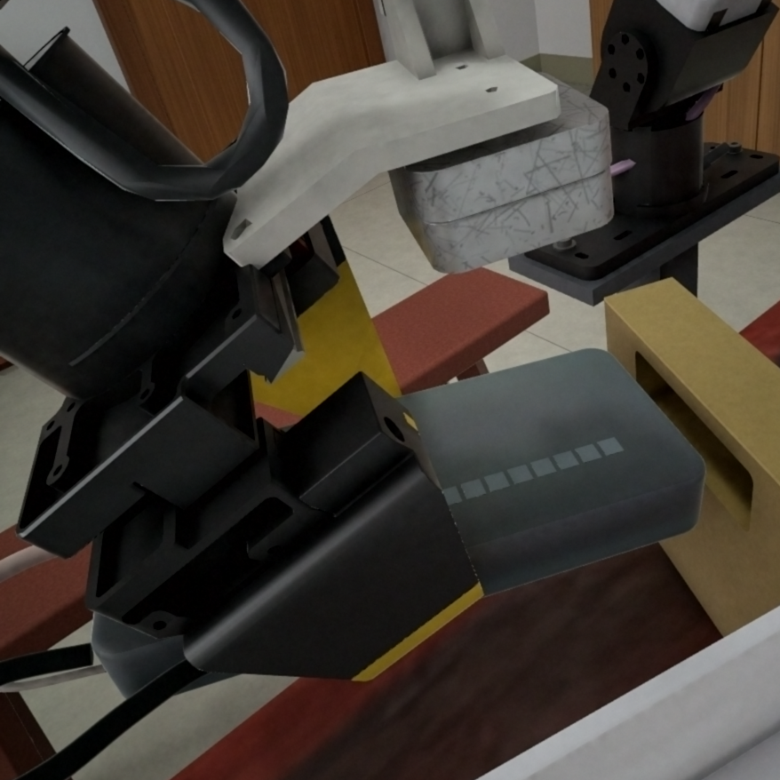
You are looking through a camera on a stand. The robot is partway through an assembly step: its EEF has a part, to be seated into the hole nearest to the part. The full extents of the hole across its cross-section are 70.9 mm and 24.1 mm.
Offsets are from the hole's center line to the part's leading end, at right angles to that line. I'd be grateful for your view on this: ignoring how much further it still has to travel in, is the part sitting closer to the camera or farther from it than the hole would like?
closer
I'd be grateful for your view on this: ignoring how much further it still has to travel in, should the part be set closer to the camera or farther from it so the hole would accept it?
farther
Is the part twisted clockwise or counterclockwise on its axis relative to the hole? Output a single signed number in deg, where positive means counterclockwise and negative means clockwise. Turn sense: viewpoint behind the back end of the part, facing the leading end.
-1
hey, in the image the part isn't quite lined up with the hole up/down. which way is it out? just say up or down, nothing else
up
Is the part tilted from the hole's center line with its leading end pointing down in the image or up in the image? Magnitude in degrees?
down, 2°
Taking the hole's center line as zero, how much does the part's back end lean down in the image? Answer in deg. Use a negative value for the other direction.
-2
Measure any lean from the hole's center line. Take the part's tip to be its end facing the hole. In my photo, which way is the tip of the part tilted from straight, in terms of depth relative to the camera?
Away from the camera
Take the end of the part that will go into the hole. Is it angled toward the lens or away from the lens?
Away from the lens
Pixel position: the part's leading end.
[652, 426]
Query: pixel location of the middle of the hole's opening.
[686, 433]
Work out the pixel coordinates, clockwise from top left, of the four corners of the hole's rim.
[634, 347], [754, 477], [748, 535], [636, 400]
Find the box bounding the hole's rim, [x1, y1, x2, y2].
[634, 347, 754, 535]
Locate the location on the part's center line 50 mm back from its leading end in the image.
[505, 468]
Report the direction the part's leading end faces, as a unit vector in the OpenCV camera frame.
[0.95, -0.24, 0.18]
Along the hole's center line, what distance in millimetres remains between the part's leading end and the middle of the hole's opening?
11 mm
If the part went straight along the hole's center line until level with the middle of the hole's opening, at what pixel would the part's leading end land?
[684, 415]
